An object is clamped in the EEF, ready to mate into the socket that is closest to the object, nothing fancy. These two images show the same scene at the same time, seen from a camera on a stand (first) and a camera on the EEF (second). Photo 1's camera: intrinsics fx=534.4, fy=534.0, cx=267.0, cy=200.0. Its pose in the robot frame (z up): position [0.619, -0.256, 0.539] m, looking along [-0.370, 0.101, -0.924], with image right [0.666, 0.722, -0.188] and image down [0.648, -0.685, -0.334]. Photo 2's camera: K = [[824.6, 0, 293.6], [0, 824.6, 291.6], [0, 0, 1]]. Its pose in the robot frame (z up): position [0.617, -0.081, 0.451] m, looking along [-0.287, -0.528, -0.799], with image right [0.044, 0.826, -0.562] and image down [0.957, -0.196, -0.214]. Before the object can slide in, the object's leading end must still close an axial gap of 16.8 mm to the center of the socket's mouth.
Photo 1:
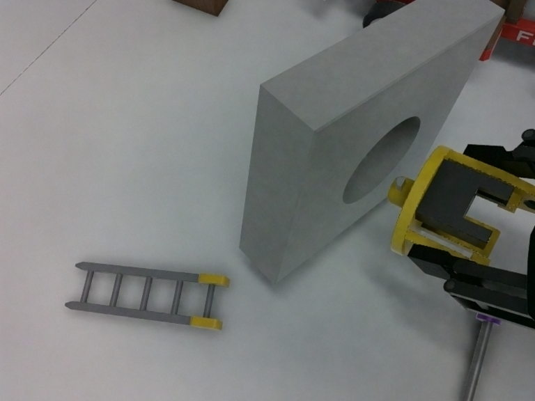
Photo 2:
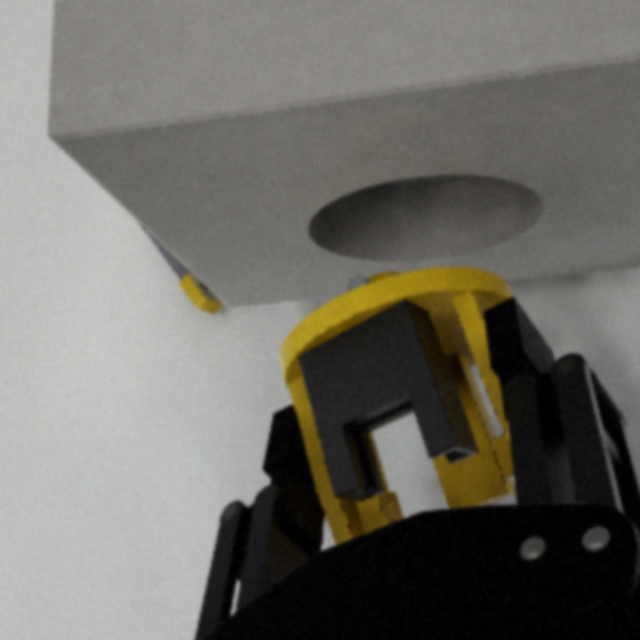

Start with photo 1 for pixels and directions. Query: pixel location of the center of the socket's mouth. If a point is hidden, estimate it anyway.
(381, 161)
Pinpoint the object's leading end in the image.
(392, 187)
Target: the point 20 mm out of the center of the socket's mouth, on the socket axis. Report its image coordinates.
(409, 184)
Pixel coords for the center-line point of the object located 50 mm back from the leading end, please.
(485, 228)
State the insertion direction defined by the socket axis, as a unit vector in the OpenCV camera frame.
[-0.67, -0.65, 0.37]
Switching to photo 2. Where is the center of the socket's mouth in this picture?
(423, 223)
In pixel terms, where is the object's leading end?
(379, 284)
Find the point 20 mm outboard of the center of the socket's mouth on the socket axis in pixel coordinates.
(430, 295)
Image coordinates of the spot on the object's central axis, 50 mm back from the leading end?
(440, 467)
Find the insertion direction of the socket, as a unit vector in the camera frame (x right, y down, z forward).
[-0.04, -0.96, 0.29]
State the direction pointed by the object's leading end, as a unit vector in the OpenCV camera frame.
[-0.23, -0.85, 0.47]
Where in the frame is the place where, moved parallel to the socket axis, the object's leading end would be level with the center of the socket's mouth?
(375, 223)
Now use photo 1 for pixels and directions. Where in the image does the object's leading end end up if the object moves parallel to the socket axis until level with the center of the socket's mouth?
(369, 167)
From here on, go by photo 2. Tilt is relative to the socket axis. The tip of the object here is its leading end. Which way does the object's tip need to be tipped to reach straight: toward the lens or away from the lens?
Toward the lens, by 10°.
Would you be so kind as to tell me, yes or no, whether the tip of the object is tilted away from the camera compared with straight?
Yes
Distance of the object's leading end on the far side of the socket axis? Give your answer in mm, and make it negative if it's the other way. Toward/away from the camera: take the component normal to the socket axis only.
-3.6
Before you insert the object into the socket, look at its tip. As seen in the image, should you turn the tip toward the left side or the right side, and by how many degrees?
The right side, 13 degrees
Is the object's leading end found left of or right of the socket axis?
left
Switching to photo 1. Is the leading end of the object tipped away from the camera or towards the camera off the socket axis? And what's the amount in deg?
towards, 1°
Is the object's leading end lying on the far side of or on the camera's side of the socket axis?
camera's side
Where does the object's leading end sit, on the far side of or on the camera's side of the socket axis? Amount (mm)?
camera's side, 11.4 mm
